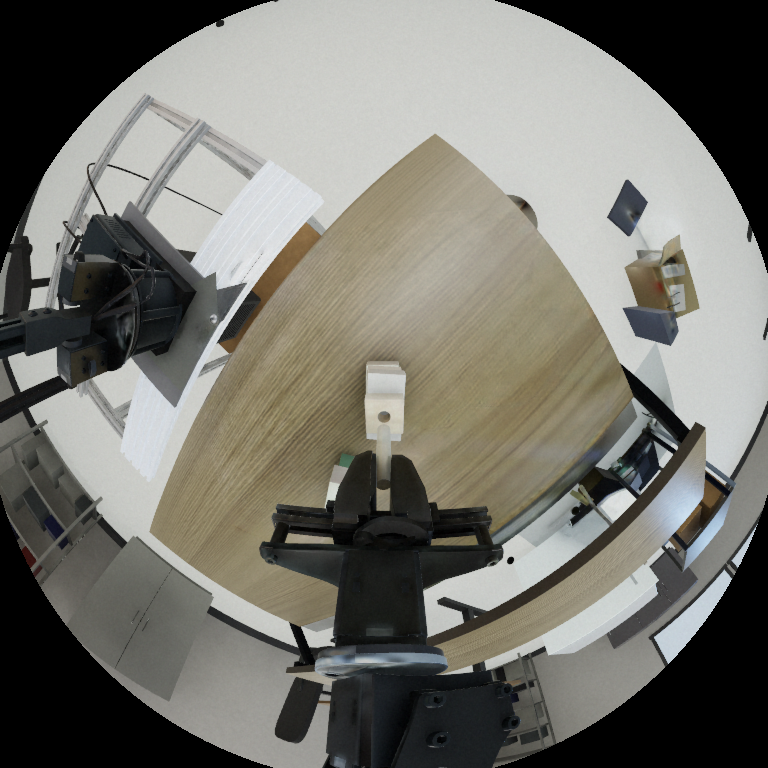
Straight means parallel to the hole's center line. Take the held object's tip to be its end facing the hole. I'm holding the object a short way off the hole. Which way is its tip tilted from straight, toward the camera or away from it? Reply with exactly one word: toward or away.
toward
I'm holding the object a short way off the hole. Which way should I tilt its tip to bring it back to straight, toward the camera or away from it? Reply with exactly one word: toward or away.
away
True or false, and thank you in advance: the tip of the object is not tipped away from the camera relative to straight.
True
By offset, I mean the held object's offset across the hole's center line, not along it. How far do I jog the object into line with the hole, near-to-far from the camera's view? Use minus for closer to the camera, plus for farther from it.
+5 mm
